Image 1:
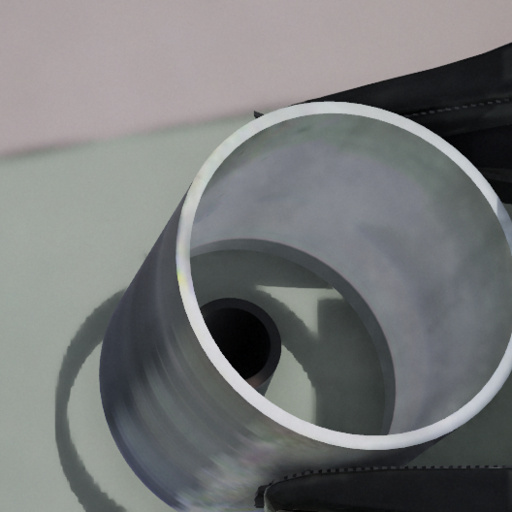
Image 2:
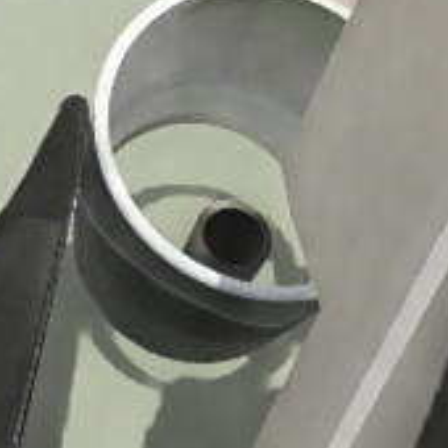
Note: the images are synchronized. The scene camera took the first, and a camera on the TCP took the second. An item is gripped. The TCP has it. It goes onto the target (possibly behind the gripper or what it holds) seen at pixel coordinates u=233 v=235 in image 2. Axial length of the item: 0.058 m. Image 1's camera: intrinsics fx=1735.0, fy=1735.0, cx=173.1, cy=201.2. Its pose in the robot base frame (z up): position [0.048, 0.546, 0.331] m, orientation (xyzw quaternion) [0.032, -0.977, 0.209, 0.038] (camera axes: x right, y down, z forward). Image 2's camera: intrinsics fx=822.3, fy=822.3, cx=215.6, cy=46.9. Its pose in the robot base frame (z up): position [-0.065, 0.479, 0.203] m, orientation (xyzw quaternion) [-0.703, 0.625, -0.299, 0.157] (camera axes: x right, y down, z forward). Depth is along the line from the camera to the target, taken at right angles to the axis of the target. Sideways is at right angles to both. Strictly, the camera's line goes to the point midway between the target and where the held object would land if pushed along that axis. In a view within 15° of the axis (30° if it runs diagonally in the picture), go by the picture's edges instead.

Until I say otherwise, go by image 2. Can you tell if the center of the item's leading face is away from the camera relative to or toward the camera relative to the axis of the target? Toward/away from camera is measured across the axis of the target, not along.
Toward
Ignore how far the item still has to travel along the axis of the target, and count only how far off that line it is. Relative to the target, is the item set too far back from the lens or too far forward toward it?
Too far forward toward the lens, 6.1 mm.
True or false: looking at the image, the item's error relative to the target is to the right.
False
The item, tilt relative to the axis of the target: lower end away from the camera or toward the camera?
Away
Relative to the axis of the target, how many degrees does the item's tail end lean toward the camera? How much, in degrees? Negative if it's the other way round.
+8
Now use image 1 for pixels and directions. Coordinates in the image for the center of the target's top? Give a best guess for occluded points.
(231, 343)
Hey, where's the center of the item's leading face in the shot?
(249, 382)
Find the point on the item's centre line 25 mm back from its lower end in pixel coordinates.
(290, 338)
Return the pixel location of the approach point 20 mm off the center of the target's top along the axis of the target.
(245, 304)
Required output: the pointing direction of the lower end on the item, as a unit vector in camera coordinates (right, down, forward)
[-0.23, 0.38, 0.90]
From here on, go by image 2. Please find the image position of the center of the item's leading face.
(199, 230)
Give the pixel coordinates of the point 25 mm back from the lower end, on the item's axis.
(223, 192)
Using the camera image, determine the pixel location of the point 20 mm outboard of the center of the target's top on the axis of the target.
(257, 194)
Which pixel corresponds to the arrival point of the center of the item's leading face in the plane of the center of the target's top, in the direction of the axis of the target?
(193, 241)
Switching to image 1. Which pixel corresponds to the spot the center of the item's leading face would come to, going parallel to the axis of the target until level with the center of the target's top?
(245, 392)
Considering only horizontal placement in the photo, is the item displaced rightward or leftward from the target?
It's displaced rightward.
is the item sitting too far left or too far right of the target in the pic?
too far right
